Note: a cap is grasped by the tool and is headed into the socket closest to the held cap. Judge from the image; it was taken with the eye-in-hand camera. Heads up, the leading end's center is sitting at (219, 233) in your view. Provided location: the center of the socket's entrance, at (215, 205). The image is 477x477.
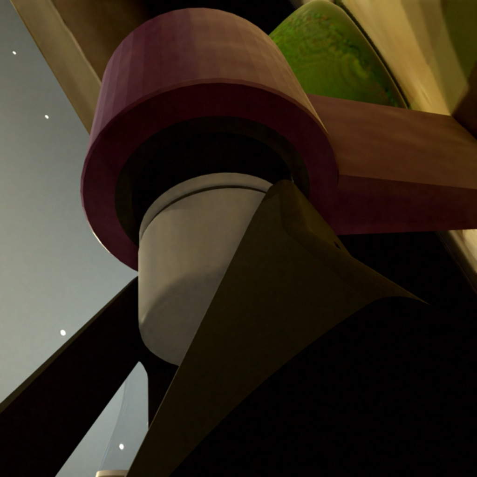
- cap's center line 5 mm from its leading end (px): (222, 252)
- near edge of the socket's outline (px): (203, 133)
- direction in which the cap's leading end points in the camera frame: [-0.16, -0.72, 0.67]
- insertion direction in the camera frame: [-0.14, -0.69, 0.71]
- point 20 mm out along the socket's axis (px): (227, 283)
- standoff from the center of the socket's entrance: 3.5 mm
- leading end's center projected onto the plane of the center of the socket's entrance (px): (217, 222)
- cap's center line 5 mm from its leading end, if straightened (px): (221, 252)

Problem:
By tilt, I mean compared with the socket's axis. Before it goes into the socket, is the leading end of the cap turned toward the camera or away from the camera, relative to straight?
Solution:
toward

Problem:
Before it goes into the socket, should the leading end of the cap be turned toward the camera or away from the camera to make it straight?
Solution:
away

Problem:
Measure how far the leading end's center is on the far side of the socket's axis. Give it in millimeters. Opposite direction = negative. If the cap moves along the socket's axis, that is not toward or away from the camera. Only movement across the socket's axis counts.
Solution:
4.5

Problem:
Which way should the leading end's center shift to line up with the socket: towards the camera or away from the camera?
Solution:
towards

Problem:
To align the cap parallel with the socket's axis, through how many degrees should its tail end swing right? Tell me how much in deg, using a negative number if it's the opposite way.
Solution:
-1
